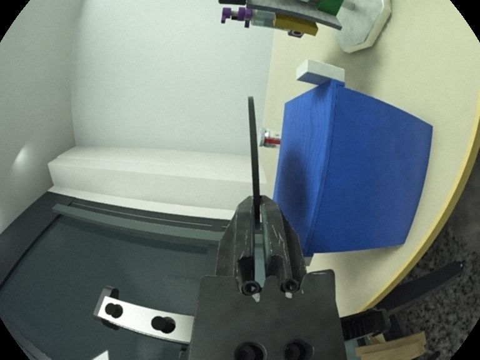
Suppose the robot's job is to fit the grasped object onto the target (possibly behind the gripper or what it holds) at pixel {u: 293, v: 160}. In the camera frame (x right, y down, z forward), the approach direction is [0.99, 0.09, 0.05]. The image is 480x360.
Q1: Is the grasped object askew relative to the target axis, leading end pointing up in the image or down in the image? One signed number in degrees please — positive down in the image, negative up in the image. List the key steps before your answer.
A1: Leading end at (257, 163)
10 mm back along its center line: (244, 164)
If it were straight, that would be at (244, 162)
The difference has a component of 1.9 px down in the image
At about 1.27 px/mm, that's 1.9 / 1.27 = 1.5 mm
Its back end leans asin(1.5 / 10) = 9° that way, so its leading end points up in the image
=> -9
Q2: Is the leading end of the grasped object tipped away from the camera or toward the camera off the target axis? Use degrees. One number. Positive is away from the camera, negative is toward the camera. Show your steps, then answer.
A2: If it were straight, the grasped object would be seen about 82° from end-on
It's seen about 89° from end-on
Its back end leans 89 - 82 = 7° away from the camera, so its leading end points toward the camera
=> -7
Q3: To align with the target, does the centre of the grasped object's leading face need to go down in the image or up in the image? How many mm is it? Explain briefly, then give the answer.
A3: Leading end at (257, 163), target at (293, 160)
Gap along the axis ≈ 37.3 mm
Pushed straight on, it lands at (301, 168)
Its miss has a component of 6.4 px down in the image
Scale that way ≈ 1.14 px/mm
Offset = 6.4 / 1.14 = 5.6 mm
=> up, 5.6 mm
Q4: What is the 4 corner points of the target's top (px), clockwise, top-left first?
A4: (284, 102), (332, 77), (300, 258), (271, 201)
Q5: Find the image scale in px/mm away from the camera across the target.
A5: 0.3
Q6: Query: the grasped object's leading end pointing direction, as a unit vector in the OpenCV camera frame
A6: [1.00, -0.05, -0.07]
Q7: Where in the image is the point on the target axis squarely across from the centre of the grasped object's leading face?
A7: (254, 156)
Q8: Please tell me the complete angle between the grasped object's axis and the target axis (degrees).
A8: 11 degrees
